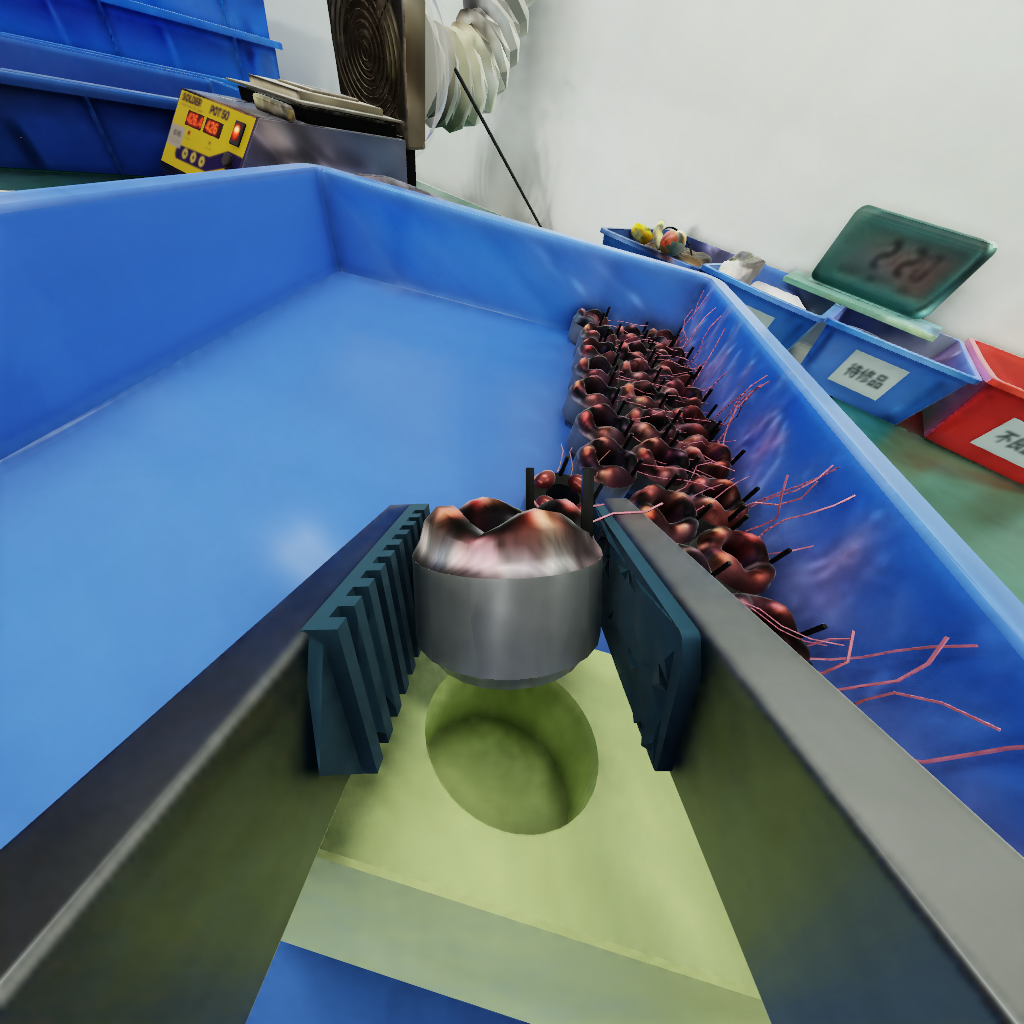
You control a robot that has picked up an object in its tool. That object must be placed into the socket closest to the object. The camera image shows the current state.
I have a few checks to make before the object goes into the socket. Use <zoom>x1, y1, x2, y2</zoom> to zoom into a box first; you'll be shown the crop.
<zoom>170, 310, 720, 860</zoom>
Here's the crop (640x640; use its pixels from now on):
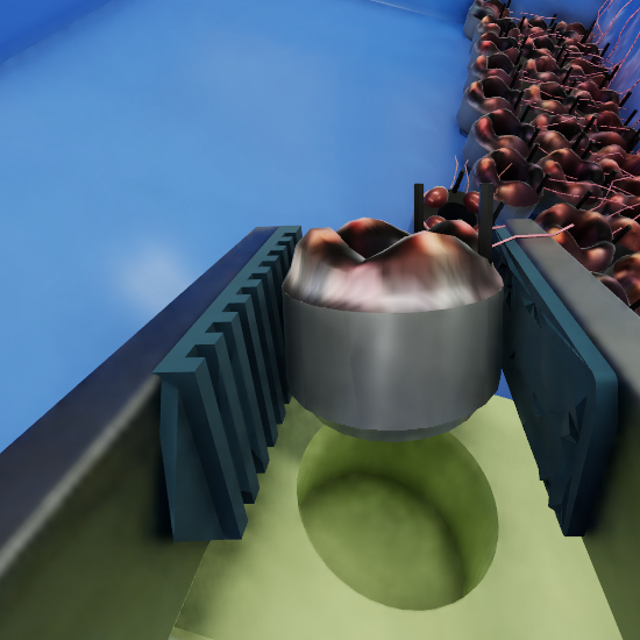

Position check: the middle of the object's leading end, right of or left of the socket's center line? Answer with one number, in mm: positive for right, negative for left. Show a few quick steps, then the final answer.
Leading end at (394, 384), socket at (399, 483)
Gap along the axis ≈ 19.3 mm
Pushed straight in, it lands at (369, 465)
Its miss has a component of 34.7 px left
Scale that way ≈ 5.43 px/mm
Offset = 34.7 / 5.43 = 6.4 mm
Final answer: -6.4

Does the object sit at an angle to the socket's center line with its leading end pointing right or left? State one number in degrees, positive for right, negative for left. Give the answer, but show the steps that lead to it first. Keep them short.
Leading end at (394, 384)
30 mm back along its center line: (392, 212)
If it were straight, that would be at (443, 224)
The difference has a component of 55.0 px left
At about 6.3 px/mm, that's 55.0 / 6.3 = 8.7 mm
Its rear end leans asin(8.7 / 30) = 17° that way, so its leading end points right
Final answer: 17

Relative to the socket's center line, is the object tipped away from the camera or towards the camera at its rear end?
Away

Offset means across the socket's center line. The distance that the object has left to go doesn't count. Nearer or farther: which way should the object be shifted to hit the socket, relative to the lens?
Nearer

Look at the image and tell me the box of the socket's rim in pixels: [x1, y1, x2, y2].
[296, 406, 498, 610]

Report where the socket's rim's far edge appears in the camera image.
(418, 414)

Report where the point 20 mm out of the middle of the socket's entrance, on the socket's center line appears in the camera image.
(429, 397)

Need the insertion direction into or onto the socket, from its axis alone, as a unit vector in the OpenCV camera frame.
[-0.25, 0.92, 0.30]

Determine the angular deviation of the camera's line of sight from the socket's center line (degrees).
41 degrees

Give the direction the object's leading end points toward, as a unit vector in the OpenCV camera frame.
[0.01, 0.99, 0.14]

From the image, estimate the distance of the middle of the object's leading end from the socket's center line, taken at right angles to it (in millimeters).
6.4 mm
